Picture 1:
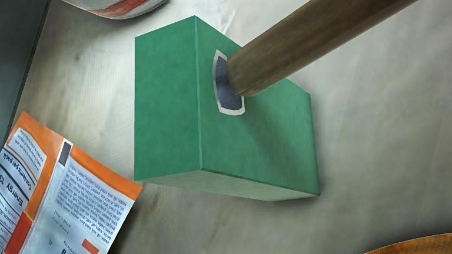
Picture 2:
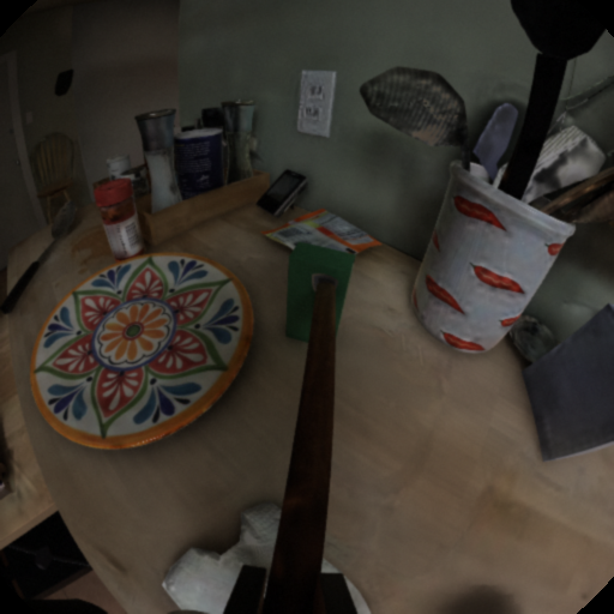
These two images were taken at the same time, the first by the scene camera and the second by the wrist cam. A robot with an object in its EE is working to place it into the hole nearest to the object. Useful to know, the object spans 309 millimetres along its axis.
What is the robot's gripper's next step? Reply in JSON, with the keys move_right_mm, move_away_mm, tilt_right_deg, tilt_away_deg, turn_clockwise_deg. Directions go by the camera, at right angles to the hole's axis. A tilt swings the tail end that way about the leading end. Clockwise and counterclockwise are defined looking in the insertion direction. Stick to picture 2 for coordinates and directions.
{"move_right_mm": -2.4, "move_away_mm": -1.8, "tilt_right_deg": -8, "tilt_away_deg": 13, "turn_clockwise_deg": 0}
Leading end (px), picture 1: x=239, y=79
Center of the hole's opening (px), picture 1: x=228, y=85
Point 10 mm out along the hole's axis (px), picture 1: x=255, y=78
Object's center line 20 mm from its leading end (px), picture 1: x=285, y=51
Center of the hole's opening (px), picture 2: x=324, y=284
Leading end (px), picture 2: x=325, y=289
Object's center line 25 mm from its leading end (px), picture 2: x=324, y=305
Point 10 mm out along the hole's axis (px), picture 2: x=321, y=291
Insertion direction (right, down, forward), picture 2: [0.29, -0.64, 0.71]
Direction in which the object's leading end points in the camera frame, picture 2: [0.09, -0.53, 0.84]
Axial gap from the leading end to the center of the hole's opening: 2.7 mm
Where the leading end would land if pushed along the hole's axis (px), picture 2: x=326, y=287
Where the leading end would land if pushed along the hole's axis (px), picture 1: x=232, y=81

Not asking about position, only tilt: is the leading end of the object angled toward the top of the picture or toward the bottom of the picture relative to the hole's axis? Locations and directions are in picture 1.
Down

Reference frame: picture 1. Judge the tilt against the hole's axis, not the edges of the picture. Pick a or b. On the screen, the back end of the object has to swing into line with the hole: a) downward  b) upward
a
